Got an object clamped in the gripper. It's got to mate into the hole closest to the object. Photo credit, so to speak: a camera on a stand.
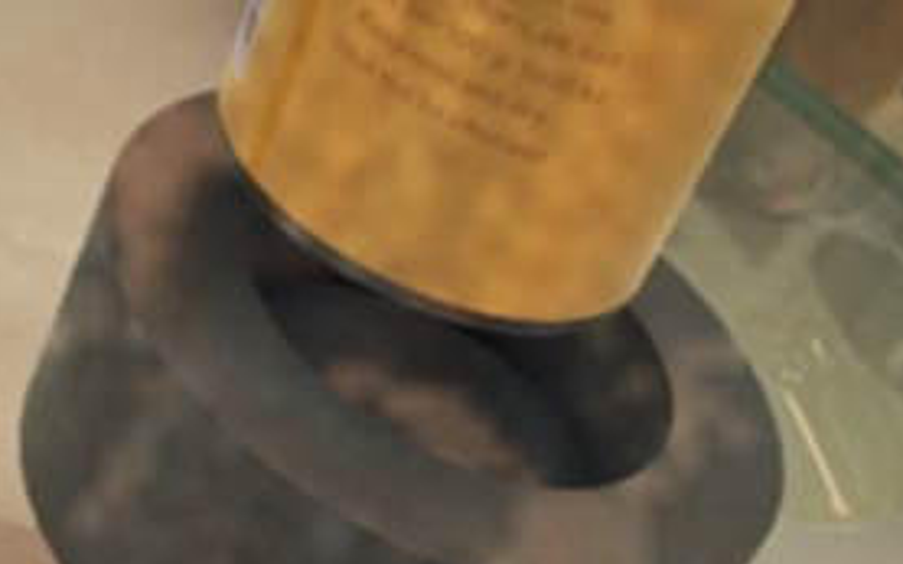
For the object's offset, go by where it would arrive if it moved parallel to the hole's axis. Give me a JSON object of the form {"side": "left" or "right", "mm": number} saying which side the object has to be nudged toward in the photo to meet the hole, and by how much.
{"side": "right", "mm": 14}
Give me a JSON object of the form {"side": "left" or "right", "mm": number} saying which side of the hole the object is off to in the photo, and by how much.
{"side": "left", "mm": 14}
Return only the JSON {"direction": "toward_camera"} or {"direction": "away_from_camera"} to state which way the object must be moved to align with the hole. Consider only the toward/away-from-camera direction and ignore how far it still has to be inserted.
{"direction": "toward_camera"}
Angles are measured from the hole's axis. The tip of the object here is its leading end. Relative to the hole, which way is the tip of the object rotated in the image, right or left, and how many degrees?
Right, 3.2 degrees
